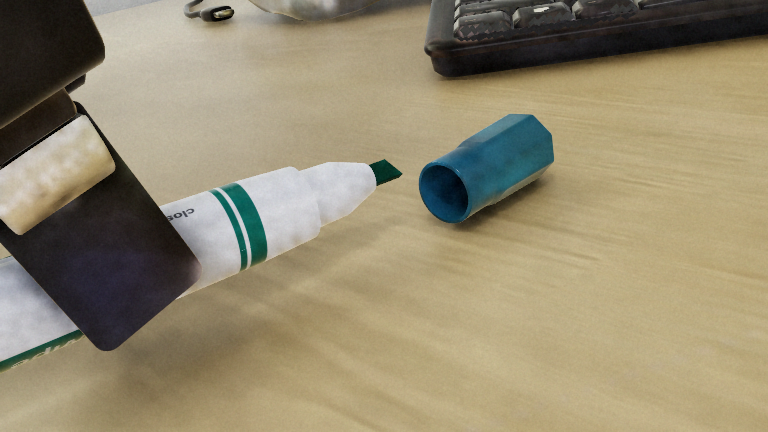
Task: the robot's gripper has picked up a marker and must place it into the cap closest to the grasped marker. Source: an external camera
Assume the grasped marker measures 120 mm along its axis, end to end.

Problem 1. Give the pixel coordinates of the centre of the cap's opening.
(443, 193)

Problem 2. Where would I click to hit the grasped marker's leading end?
(398, 170)

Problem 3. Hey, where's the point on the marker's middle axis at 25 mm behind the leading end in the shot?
(300, 207)

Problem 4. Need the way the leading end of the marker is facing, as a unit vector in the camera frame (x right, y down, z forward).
[0.81, -0.33, 0.47]

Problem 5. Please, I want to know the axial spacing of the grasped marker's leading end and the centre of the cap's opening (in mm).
3

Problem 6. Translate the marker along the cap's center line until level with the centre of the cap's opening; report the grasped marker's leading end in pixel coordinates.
(405, 166)

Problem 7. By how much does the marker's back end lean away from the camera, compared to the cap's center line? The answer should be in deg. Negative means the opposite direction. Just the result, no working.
12.0

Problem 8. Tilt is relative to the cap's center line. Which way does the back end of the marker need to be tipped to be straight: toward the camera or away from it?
The back end needs to be tipped toward the camera.

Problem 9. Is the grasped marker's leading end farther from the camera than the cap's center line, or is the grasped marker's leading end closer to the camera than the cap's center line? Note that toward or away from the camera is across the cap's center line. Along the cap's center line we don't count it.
farther

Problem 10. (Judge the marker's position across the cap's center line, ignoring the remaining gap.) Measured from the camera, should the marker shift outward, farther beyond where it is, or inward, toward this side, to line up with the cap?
Inward

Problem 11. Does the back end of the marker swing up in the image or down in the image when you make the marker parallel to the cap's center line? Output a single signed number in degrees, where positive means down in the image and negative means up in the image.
6.4

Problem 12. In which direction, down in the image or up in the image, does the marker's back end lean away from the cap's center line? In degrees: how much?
6.4° up
